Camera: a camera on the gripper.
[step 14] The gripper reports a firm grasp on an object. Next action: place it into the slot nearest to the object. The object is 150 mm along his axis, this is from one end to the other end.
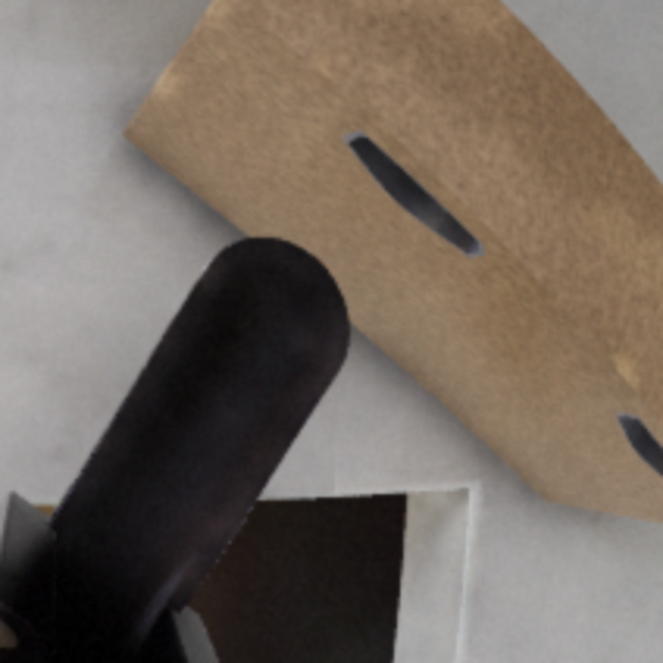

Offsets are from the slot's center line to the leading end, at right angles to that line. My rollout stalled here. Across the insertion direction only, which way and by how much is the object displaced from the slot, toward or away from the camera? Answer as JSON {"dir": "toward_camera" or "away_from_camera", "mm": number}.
{"dir": "toward_camera", "mm": 5}
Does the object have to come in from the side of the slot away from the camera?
No
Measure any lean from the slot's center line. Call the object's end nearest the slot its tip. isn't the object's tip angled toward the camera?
no
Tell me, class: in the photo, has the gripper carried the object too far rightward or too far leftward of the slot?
It has carried it too far leftward.
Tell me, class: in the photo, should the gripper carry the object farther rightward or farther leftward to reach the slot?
It should carry it farther rightward.
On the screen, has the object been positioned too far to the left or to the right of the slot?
It has been positioned too far to the left.
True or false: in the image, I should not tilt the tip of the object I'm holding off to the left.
True
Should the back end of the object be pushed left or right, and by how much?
Left, 3°
